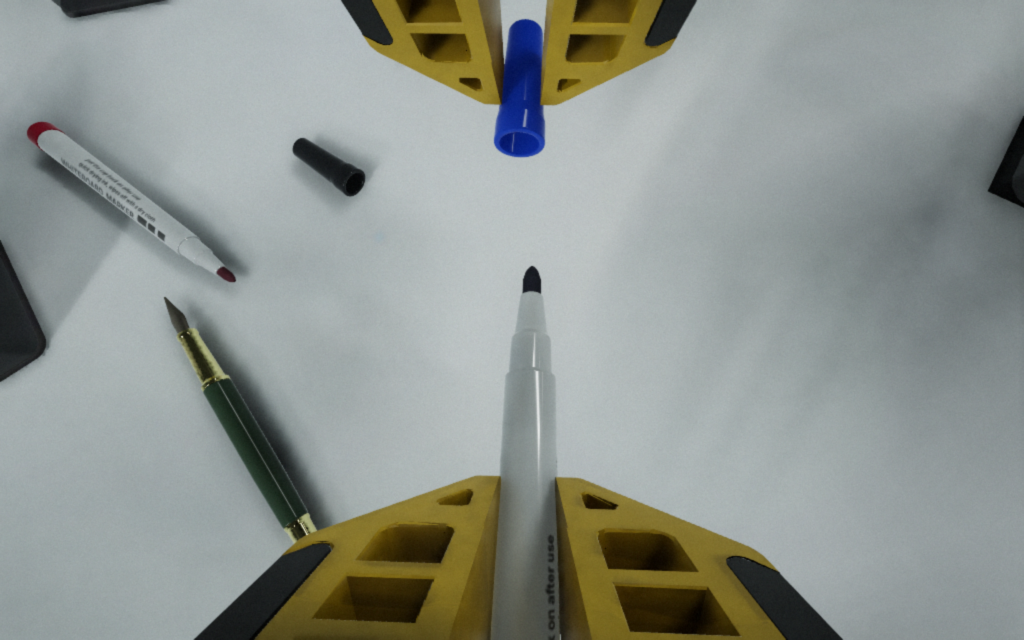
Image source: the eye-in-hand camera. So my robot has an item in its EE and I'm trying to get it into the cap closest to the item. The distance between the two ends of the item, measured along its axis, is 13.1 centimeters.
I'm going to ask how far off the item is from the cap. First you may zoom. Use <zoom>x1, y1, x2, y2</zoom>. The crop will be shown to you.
<zoom>340, 60, 660, 380</zoom>
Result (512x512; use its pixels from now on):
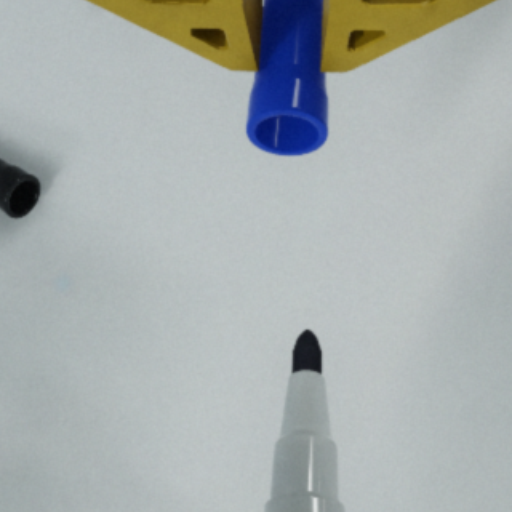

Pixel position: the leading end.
(307, 331)

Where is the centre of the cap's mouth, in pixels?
(286, 134)

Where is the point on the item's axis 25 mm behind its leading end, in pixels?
(304, 480)

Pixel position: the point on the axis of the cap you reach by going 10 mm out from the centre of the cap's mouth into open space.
(283, 189)

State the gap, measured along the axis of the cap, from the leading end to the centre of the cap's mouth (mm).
35.1 mm

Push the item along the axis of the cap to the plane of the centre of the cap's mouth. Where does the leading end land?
(317, 127)

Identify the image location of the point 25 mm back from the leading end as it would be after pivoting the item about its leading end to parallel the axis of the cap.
(299, 491)

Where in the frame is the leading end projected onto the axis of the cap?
(275, 334)

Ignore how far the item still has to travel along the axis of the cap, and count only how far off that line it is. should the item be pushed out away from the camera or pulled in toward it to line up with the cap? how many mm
pushed out away from the camera, 2.6 mm

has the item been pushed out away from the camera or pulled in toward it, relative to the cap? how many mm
pulled in toward the camera, 2.6 mm

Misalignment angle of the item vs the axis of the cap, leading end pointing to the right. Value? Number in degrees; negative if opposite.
-1

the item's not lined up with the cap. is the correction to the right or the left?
to the left

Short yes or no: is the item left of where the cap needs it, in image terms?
No

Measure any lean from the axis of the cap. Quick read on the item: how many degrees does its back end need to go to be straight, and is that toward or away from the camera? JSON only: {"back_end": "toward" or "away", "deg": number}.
{"back_end": "away", "deg": 16}

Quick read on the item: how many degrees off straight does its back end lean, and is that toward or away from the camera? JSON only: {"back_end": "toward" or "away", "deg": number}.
{"back_end": "toward", "deg": 16}
